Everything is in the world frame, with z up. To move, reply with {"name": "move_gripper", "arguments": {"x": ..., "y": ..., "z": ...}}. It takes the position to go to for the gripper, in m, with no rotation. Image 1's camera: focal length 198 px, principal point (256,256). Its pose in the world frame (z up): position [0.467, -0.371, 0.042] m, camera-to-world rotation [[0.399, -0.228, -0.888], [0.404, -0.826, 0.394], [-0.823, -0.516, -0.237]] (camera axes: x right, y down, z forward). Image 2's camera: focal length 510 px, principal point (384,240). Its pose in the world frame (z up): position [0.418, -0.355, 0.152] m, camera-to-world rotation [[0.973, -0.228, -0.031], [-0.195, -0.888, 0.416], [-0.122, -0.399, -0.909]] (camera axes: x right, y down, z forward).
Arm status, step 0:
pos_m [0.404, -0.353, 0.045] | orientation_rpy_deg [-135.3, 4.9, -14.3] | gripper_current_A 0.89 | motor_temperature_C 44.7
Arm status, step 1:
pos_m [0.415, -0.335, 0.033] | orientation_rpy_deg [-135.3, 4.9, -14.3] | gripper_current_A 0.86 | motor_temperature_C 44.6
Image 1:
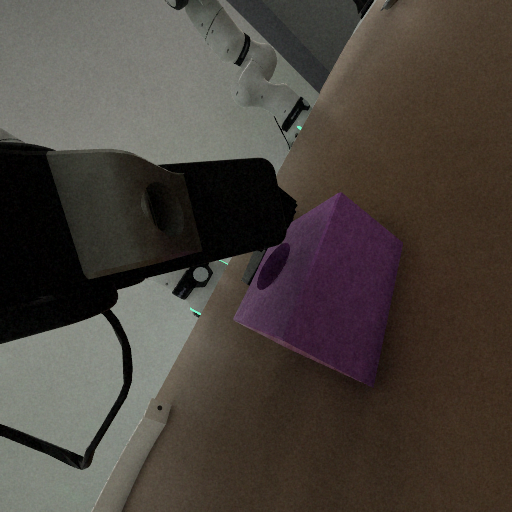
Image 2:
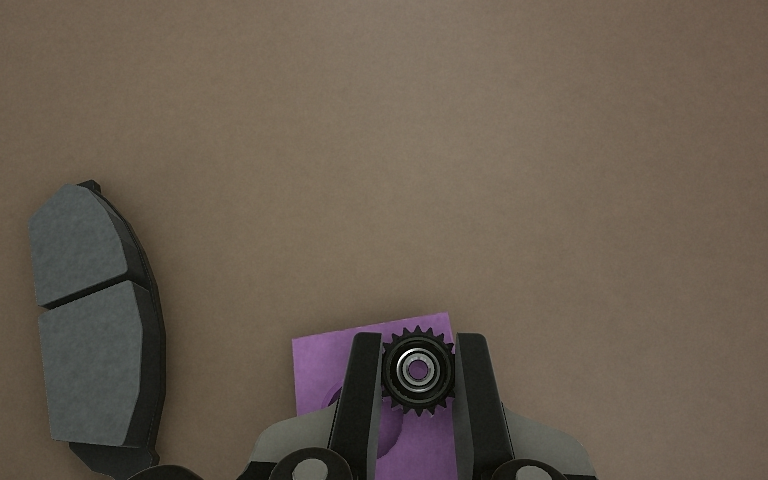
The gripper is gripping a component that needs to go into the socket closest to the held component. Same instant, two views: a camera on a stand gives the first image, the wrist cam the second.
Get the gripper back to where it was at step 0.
{"name": "move_gripper", "arguments": {"x": 0.404, "y": -0.353, "z": 0.045}}
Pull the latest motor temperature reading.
44.6 C
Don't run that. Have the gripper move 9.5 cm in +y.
{"name": "move_gripper", "arguments": {"x": 0.415, "y": -0.240, "z": 0.033}}
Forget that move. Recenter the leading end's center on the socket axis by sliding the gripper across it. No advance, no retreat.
{"name": "move_gripper", "arguments": {"x": 0.398, "y": -0.340, "z": 0.033}}
